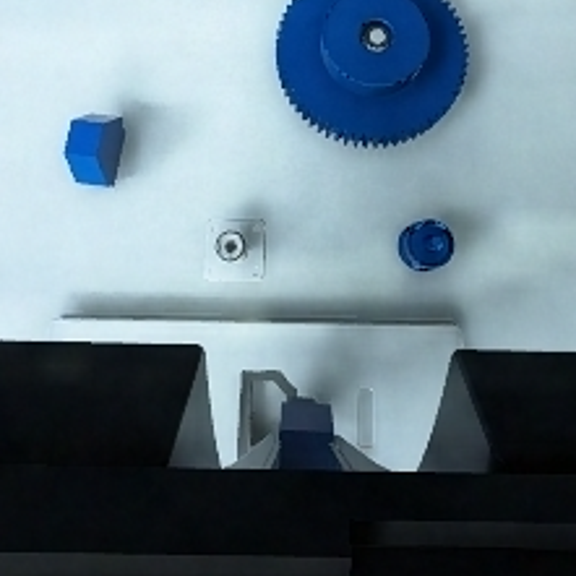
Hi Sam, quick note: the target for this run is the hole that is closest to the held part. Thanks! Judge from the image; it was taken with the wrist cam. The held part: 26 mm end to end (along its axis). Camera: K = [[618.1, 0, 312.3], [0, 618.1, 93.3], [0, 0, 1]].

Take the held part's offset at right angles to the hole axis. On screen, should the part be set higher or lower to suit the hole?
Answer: higher

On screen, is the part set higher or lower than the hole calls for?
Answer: lower

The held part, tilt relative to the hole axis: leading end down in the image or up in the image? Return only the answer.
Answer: Up

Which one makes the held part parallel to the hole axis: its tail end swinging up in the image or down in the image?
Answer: Up

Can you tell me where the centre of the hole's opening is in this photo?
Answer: (266, 417)

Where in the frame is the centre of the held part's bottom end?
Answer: (303, 431)

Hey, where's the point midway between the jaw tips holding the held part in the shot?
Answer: (300, 451)

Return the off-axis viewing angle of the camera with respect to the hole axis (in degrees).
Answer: 10

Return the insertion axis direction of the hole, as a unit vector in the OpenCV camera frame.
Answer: [-0.03, 0.30, 0.95]

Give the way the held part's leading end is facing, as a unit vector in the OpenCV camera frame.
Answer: [-0.02, 0.12, 0.99]

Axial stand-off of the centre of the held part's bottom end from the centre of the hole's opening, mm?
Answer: Hard to tell from nearly end-on: probably 0 to 20 mm. A look from the side would help.

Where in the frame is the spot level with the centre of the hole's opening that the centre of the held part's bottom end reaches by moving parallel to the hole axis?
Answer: (303, 424)
